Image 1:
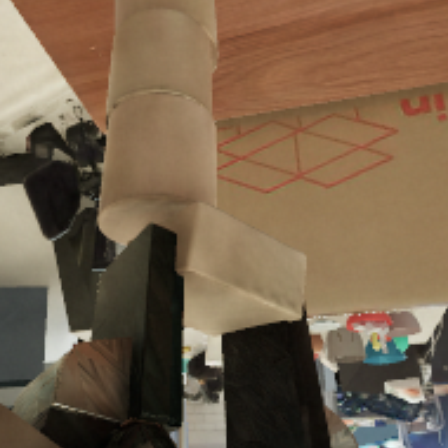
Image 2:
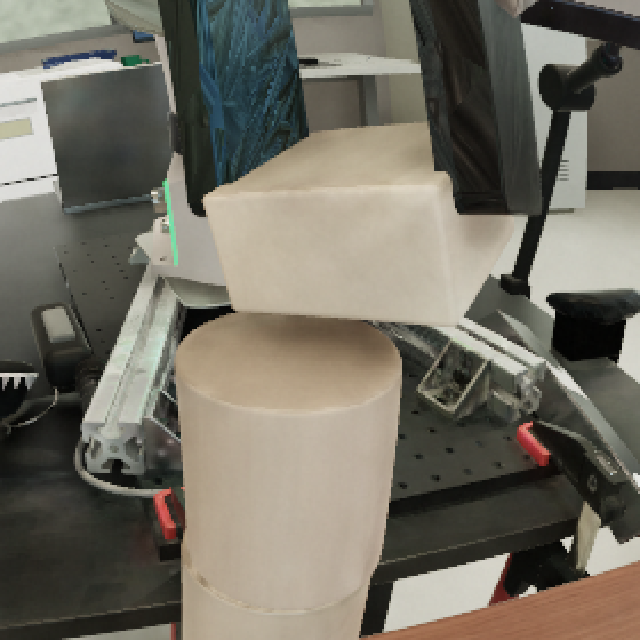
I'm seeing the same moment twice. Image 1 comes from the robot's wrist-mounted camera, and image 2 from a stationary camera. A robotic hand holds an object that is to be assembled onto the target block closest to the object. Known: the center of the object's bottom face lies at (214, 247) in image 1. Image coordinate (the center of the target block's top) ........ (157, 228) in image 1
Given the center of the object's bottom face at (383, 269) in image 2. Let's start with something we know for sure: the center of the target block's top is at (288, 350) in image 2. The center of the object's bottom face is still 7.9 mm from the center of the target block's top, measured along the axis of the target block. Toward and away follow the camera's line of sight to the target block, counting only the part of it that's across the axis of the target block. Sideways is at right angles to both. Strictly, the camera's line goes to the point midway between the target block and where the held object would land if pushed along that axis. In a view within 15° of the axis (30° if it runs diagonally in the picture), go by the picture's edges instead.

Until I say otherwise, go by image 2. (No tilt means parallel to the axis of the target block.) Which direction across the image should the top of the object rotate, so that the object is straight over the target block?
Right
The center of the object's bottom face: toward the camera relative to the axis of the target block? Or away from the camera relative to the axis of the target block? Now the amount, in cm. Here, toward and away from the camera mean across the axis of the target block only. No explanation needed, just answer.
Away, 0.80 cm
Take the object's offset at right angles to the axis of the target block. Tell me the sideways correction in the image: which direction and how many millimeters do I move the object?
Left, 12.1 mm
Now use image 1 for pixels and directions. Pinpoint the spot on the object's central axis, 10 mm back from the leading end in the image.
(206, 288)
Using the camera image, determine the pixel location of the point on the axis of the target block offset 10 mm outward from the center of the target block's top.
(156, 266)
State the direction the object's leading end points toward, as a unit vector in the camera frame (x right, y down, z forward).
[0.16, -0.87, 0.46]
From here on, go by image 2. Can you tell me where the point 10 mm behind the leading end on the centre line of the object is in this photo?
(368, 191)
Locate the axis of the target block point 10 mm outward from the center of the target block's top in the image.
(286, 272)
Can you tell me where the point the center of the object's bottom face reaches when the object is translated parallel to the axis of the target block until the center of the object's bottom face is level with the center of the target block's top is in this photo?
(381, 328)
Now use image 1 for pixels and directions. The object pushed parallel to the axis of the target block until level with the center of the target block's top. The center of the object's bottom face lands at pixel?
(213, 216)
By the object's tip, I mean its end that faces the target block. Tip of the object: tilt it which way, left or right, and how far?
10° to the left
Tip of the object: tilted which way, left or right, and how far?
10° to the right
